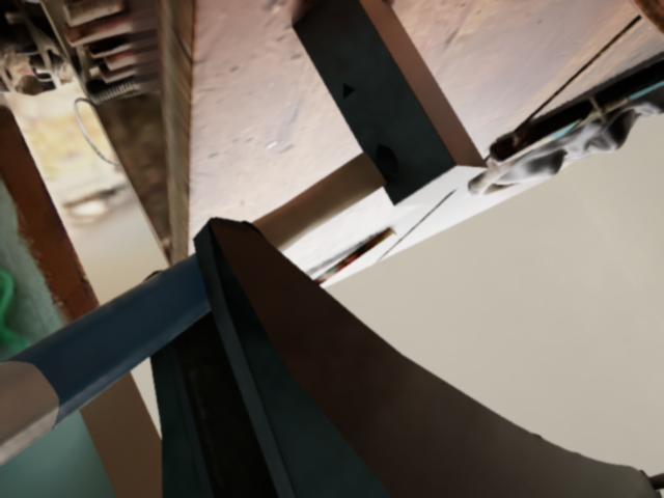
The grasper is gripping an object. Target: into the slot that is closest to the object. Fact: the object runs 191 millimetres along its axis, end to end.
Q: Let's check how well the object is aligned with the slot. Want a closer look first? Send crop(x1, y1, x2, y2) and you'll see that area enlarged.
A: crop(310, 110, 430, 230)
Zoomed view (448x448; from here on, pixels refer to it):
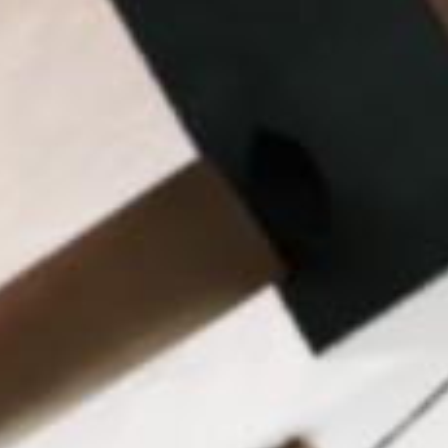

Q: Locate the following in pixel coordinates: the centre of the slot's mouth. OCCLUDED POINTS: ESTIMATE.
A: [290, 187]

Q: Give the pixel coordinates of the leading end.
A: [245, 213]

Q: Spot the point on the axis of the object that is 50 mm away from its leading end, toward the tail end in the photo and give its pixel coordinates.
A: [52, 339]

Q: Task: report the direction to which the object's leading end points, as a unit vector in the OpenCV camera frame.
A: [0.34, -0.30, 0.89]

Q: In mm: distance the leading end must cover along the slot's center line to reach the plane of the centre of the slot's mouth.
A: 1.8 mm

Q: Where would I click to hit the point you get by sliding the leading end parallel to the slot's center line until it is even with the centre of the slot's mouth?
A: [254, 214]

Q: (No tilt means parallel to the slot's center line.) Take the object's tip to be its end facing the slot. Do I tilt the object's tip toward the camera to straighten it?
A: Yes.

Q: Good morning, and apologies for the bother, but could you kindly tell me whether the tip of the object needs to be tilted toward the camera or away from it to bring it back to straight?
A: Toward

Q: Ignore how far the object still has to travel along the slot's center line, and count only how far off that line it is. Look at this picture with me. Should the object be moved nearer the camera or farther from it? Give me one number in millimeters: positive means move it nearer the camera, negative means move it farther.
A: +3.4 mm

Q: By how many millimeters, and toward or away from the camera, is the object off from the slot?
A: 3.4 mm away from the camera.

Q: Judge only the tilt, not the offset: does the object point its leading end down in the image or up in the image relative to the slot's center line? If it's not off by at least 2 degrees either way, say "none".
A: up

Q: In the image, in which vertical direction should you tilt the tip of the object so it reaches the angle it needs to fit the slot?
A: Down

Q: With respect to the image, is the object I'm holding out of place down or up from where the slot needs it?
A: down

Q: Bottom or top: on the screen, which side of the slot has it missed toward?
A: bottom
